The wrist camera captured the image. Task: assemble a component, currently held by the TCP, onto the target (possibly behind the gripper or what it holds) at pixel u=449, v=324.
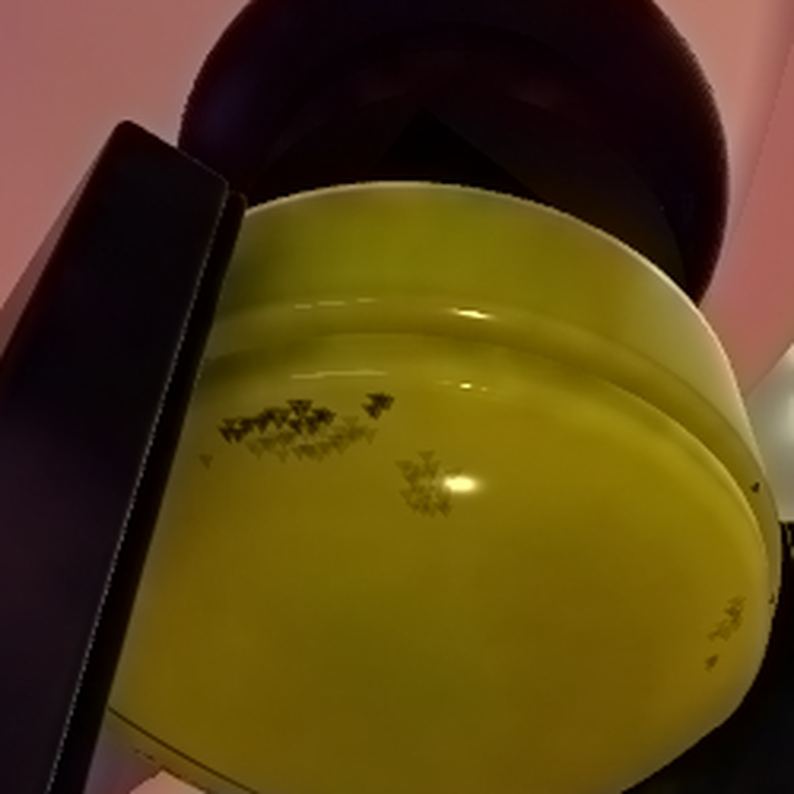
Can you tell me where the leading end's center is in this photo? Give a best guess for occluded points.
(409, 472)
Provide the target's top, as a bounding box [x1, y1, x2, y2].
[211, 90, 687, 524]
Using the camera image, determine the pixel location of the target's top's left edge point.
(210, 313)
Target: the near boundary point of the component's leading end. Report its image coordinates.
(419, 181)
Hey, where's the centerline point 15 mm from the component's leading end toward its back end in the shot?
(392, 670)
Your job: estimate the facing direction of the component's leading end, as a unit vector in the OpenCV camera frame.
[0.10, -0.51, 0.86]
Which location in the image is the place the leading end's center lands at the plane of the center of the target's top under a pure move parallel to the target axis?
(415, 393)
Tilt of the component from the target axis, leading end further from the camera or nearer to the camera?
nearer
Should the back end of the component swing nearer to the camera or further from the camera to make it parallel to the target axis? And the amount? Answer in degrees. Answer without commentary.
nearer, 12.6 deg
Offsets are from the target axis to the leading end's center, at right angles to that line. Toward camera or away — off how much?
5.2 mm away from the camera.
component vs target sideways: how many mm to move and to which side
2.1 mm, right
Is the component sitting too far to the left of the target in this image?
Yes
